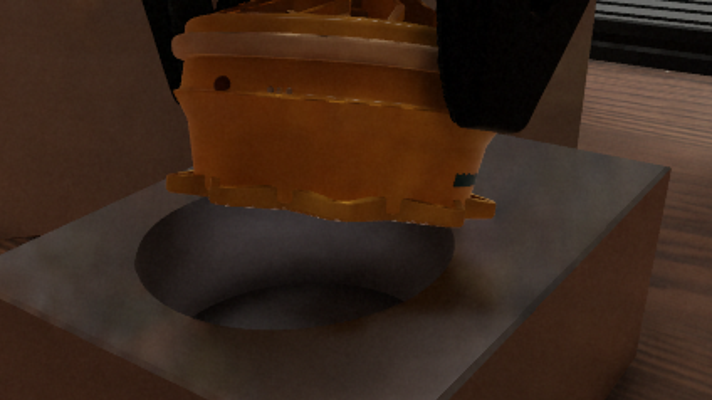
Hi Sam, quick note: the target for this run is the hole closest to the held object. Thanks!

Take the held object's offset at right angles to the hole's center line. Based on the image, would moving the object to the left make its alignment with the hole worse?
No

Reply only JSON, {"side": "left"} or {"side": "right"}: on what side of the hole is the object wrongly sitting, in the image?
{"side": "right"}

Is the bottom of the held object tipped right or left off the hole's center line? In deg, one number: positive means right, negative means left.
-7.9

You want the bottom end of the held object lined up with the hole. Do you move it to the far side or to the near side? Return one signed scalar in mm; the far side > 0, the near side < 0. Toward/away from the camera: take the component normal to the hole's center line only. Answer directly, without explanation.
+3.9

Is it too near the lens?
Yes

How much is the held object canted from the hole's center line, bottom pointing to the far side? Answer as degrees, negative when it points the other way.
-17.5
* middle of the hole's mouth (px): [294, 241]
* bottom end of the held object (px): [330, 202]
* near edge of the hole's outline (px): [295, 329]
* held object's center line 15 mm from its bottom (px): [338, 104]
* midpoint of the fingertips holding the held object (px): [333, 118]
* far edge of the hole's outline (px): [293, 179]
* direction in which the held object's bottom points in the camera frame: [-0.08, 0.97, 0.24]
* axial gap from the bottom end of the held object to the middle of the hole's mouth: 8.7 mm
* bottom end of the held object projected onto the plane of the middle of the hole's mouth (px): [332, 250]
